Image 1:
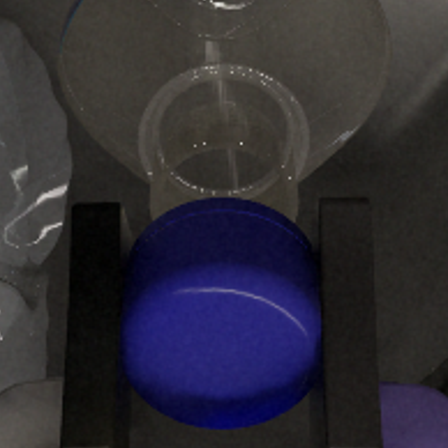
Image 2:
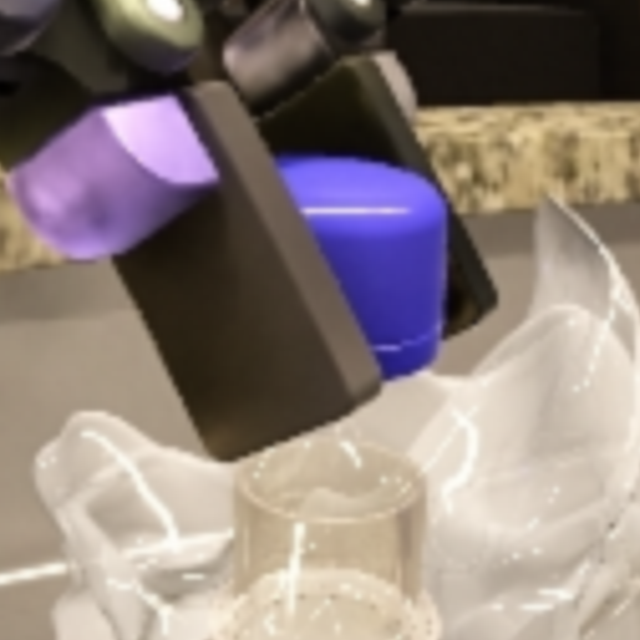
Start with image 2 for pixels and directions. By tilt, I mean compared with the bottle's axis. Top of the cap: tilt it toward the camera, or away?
Away
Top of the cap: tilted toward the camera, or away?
Toward
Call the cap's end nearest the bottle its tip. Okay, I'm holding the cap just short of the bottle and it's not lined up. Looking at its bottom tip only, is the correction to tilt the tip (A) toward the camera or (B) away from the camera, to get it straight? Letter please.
A
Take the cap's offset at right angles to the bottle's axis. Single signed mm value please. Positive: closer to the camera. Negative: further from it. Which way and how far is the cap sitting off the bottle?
-1.4
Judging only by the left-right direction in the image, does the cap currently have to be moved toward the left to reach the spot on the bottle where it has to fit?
No
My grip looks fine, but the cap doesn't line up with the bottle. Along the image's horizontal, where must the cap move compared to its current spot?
To the right of it.
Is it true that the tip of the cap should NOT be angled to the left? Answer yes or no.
yes
